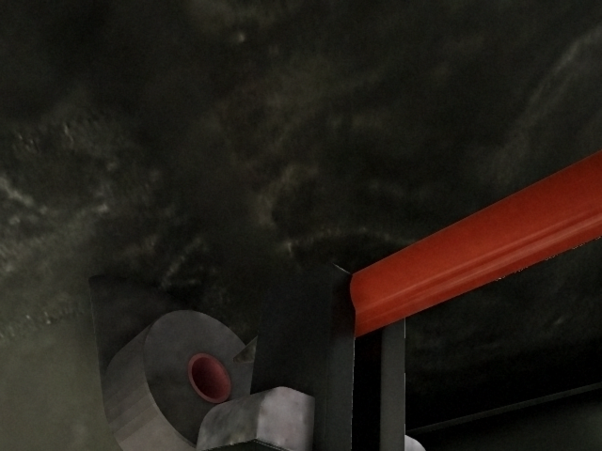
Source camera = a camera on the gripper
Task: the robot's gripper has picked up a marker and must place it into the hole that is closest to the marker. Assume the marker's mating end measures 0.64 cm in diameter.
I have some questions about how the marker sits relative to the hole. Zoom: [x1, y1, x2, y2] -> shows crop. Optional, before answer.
[170, 320, 270, 420]
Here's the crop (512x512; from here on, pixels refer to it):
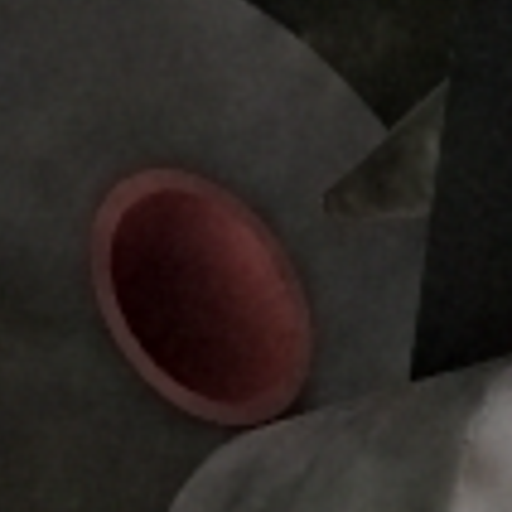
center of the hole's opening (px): x=203, y=294
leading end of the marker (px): x=329, y=208
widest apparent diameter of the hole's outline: 233 px
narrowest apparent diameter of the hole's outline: 157 px
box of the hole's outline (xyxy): [110, 190, 293, 403]
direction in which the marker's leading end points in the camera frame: [-0.69, 0.41, 0.60]
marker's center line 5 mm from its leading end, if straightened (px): x=398, y=156
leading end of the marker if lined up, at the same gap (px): x=305, y=219
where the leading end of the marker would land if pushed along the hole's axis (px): x=227, y=283
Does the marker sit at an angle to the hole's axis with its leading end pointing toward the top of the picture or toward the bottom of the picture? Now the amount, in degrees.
8° up
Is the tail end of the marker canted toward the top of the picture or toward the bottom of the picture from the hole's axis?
down
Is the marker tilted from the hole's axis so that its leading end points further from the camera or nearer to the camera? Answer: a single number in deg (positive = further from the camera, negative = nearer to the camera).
10
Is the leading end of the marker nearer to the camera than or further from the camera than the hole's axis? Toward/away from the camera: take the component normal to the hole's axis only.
further
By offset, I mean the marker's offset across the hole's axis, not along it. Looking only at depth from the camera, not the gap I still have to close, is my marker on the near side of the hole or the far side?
It's on the far side.
